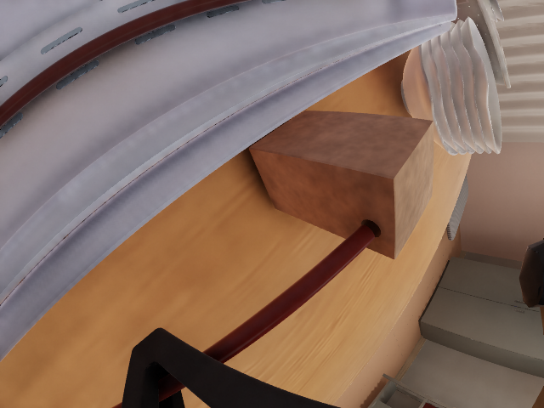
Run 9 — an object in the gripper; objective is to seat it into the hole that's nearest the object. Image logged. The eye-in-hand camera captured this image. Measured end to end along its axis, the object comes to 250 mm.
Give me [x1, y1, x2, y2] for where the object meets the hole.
[290, 190, 410, 310]
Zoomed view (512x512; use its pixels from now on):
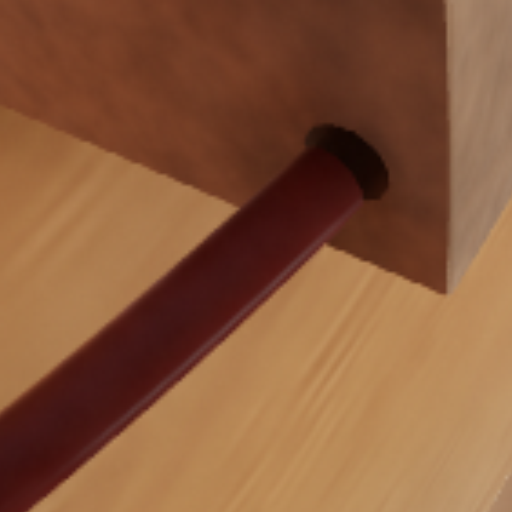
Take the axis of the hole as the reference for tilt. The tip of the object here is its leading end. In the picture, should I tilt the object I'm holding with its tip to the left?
Yes
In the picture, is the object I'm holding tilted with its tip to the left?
No
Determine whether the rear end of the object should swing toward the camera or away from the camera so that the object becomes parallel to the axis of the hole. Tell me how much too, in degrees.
Toward, 4.9 deg
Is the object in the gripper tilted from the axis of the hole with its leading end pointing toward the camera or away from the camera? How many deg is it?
Toward, 4.9 deg
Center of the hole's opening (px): [346, 163]
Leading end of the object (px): [331, 180]
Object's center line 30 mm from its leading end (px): [37, 442]
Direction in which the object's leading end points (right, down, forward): [0.78, -0.56, 0.27]
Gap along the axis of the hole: 2.4 mm
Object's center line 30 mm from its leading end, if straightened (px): [83, 478]
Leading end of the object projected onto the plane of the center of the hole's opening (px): [346, 159]
